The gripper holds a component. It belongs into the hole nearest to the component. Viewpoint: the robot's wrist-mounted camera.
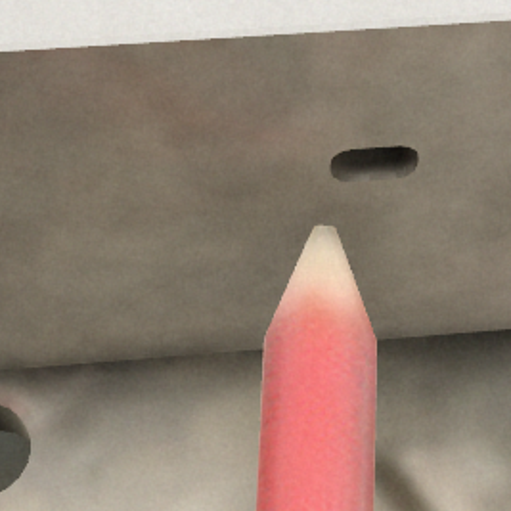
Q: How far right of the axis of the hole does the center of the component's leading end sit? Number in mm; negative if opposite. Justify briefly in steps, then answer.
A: Leading end at [324, 228], hole at [374, 164]
Gap along the axis ≈ 8.4 mm
Pushed straight in, it lands at [317, 170]
Its miss has a component of 57.2 px left
Scale that way ≈ 8.31 px/mm
Offset = 57.2 / 8.31 = 6.9 mm
Answer: -6.9

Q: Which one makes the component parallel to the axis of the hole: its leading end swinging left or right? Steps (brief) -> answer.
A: Leading end at [324, 228]
30 mm back along its center line: [316, 465]
If it were straight, that would be at [352, 459]
The difference has a component of 36.5 px left
At about 9.13 px/mm, that's 36.5 / 9.13 = 4.0 mm
Its back end leans asin(4.0 / 30) = 8° that way, so its leading end points right
Answer: Left

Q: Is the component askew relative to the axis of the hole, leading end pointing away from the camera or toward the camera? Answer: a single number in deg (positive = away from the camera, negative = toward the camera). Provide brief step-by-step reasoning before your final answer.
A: If it were straight, the component would be seen about 55° from end-on
It's seen about 57° from end-on
Its back end leans 57 - 55 = 2° away from the camera, so its leading end points toward the camera
Answer: -2
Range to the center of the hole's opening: 14.8 cm
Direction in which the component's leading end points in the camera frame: [0.02, -0.95, 0.31]
